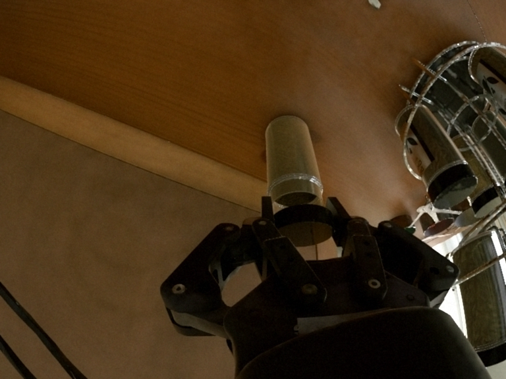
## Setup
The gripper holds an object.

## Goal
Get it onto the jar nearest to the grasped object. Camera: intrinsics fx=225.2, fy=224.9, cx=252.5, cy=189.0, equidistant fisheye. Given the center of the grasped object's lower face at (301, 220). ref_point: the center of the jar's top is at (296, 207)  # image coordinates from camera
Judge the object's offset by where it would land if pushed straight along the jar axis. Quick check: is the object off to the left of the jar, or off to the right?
It's off to the right.
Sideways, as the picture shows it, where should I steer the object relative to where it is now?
Further left
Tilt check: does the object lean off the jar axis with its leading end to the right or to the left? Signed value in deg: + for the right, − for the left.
1
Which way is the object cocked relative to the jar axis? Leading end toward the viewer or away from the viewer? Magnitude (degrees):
Toward, 2 degrees
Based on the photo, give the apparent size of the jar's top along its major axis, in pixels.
54 px
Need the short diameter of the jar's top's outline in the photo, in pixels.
29 px
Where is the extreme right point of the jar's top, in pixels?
(323, 203)
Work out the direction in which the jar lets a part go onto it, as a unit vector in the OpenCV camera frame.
[0.02, -0.79, 0.61]
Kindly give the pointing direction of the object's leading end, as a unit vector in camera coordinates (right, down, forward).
[0.02, -0.81, 0.58]
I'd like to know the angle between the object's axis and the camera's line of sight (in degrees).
63 degrees
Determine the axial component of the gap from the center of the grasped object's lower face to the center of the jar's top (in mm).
11.5 mm
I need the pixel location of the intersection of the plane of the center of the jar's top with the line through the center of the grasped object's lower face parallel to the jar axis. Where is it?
(300, 206)
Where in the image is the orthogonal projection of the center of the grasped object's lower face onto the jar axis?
(298, 220)
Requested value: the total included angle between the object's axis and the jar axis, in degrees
2 degrees
